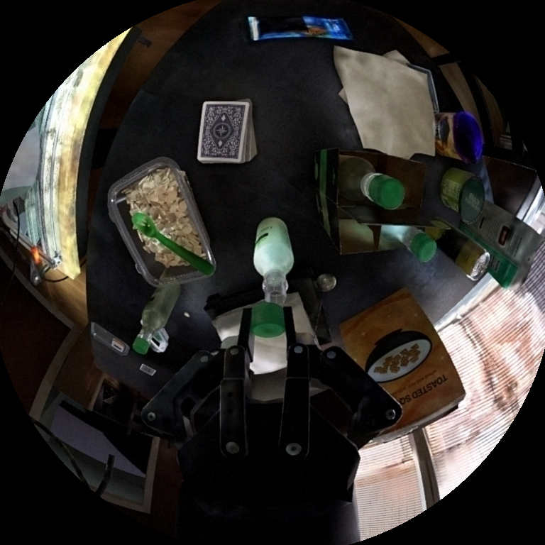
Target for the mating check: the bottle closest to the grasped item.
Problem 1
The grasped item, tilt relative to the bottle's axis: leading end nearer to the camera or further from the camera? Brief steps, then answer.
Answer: If it were straight, the grasped item would be seen about 46° from end-on
It's seen about 56° from end-on
Its rear end leans 56 - 46 = 10° further from the camera, so its leading end points nearer to the camera
Final answer: Nearer
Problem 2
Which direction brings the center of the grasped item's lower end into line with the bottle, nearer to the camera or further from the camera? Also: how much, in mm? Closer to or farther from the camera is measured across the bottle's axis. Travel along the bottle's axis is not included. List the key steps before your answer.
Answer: Leading end at (267, 310), bottle at (275, 298)
Gap along the axis ≈ 27.7 mm
Pushed straight on, it lands at (267, 287)
Its miss has a component of 10.8 px nearer to the camera
Scale that way ≈ 0.84 px/mm
Offset = 10.8 / 0.84 = 12.9 mm
Final answer: Further, 12.9 mm
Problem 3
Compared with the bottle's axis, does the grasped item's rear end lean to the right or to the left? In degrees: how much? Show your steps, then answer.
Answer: Leading end at (267, 310)
10 mm back along its center line: (267, 321)
If it were straight, that would be at (267, 320)
The difference has a component of 0.1 px to the right
At about 1.36 px/mm, that's 0.1 / 1.36 = 0.1 mm
Its rear end leans asin(0.1 / 10) = 1° that way, so its leading end points to the left
Final answer: Right, 1°
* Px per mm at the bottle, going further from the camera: 0.8
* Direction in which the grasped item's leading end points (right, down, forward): [-0.03, -0.71, 0.71]
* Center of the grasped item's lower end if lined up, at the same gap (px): (276, 321)
